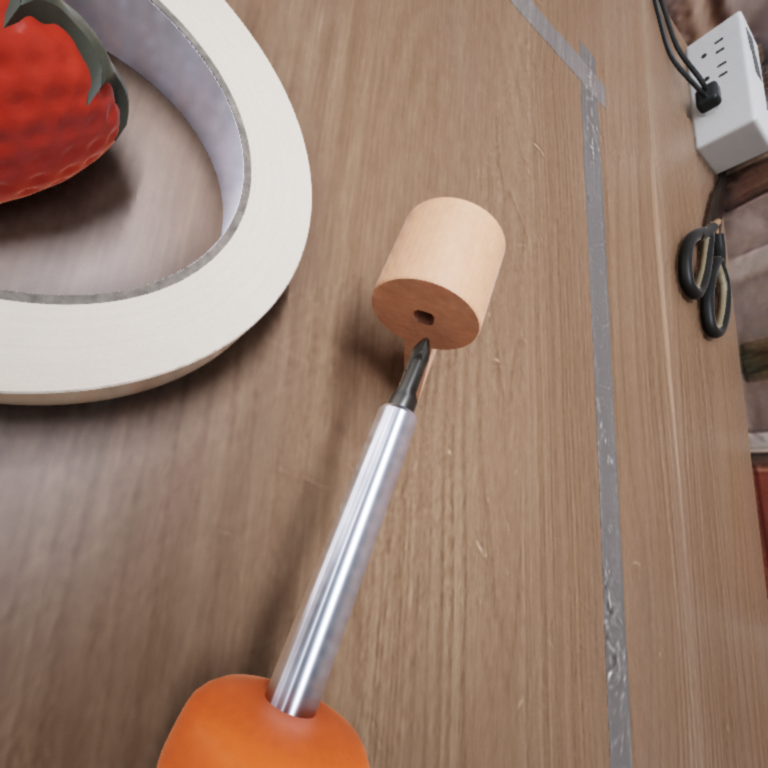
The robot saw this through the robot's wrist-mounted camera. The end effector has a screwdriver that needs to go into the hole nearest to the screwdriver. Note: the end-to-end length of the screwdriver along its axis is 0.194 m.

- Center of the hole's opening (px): (423, 317)
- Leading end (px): (426, 339)
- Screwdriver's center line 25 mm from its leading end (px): (389, 437)
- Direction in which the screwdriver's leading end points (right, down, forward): [0.35, -0.84, 0.41]
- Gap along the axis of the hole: 7 mm
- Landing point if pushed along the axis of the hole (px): (435, 314)

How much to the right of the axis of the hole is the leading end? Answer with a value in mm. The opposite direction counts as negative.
2

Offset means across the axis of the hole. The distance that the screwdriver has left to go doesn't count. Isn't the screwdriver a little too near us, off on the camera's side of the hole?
Yes

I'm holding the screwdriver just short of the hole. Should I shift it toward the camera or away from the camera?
I should shift it away from the camera.

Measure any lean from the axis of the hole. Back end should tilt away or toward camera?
away

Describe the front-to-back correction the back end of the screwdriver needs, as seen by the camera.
Leaning away from the camera
